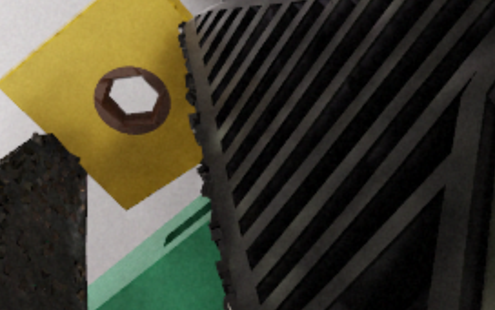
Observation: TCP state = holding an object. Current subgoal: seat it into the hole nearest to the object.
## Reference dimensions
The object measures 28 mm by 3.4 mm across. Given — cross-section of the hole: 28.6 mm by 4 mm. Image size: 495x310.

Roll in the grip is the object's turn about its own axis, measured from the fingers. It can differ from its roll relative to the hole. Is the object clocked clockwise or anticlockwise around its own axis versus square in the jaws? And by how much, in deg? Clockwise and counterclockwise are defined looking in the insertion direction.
clockwise, 1°
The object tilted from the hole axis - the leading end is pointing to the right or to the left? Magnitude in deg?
left, 1°
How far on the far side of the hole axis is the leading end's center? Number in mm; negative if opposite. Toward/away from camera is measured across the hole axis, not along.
-6.8
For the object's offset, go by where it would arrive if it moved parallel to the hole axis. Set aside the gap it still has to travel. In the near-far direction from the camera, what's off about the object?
It's too near the camera.
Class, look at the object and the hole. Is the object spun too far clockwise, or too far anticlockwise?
clockwise
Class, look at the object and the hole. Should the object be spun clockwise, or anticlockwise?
anticlockwise
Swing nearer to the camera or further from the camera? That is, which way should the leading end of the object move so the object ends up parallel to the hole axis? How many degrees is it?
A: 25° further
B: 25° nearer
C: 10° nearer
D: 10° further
C
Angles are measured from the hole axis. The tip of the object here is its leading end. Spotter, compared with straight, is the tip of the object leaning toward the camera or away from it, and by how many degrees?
Away from the camera, 10°
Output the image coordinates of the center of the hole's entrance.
(227, 191)
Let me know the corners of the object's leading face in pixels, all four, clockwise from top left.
(129, 199), (271, 105), (272, 117), (126, 212)
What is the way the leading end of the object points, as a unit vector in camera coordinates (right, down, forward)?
[0.65, 0.69, 0.31]
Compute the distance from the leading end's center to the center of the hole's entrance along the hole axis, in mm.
8.8 mm
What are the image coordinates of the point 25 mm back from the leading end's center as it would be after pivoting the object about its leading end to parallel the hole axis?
(77, 39)
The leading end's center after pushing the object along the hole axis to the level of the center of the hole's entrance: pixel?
(235, 202)
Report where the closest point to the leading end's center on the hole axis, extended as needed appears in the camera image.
(190, 153)
